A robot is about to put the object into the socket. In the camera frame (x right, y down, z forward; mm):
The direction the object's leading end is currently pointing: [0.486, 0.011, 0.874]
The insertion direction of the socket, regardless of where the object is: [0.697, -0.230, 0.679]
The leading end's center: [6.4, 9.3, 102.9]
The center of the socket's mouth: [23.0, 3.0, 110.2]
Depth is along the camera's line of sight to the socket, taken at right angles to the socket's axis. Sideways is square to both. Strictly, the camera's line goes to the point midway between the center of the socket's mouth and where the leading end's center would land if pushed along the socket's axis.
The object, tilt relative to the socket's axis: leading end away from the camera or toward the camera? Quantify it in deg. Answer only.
away, 20.7°
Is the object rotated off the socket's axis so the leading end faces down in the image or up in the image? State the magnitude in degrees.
down, 6.4°
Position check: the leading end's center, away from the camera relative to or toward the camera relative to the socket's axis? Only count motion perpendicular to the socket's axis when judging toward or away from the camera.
away
